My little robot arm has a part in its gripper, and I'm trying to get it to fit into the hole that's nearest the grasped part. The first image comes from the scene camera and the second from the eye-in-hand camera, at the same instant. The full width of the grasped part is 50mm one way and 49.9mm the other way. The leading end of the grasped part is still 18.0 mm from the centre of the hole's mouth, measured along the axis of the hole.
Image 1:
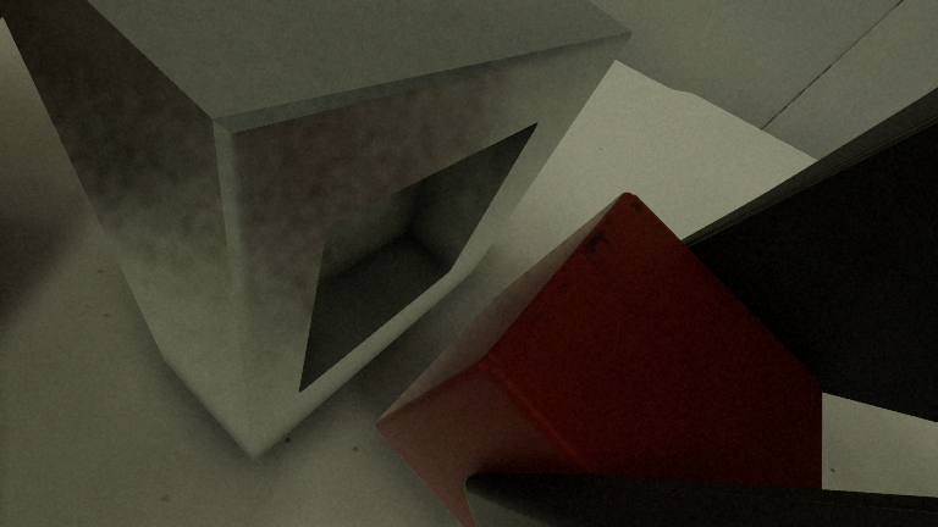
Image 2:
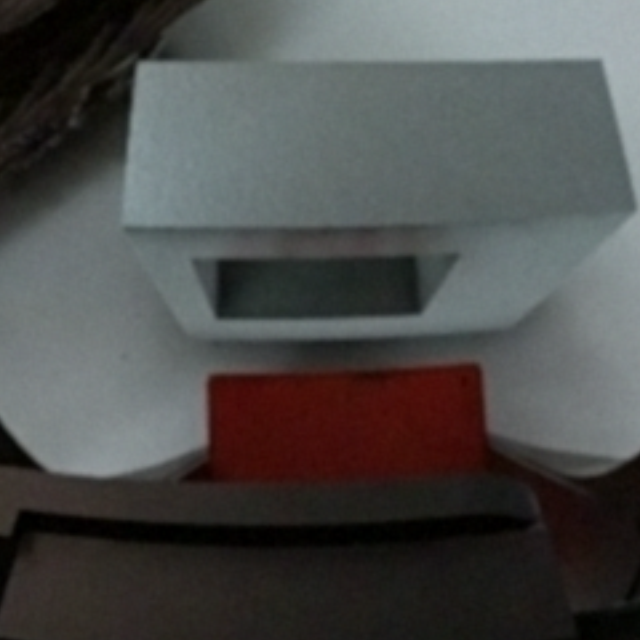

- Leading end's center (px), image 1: (494, 311)
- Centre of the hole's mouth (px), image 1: (417, 259)
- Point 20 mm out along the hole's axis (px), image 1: (493, 328)
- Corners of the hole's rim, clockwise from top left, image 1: (327, 226), (539, 121), (450, 271), (298, 394)
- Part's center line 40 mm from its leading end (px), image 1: (637, 463)
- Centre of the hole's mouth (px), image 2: (322, 293)
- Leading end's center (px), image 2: (344, 373)
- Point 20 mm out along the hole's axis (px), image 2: (326, 383)
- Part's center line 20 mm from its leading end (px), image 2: (348, 465)
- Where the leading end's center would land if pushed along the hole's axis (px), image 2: (340, 293)
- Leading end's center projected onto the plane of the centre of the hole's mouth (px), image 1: (429, 252)
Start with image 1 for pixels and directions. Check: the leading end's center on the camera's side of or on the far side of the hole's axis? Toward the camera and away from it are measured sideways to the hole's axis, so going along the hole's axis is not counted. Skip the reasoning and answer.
Far side
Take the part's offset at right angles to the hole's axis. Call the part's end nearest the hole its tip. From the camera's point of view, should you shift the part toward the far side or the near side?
The near side
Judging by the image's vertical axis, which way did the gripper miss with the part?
Up
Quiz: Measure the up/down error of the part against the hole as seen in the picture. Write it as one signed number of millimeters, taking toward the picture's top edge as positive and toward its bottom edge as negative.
+2.7 mm
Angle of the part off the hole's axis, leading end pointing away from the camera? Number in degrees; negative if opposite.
-6.1
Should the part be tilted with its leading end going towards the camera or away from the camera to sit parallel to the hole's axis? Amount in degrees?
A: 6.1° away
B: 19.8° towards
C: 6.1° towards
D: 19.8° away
A
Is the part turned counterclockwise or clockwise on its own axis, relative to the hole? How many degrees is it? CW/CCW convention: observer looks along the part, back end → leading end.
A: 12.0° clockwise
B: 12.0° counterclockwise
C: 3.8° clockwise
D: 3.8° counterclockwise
D
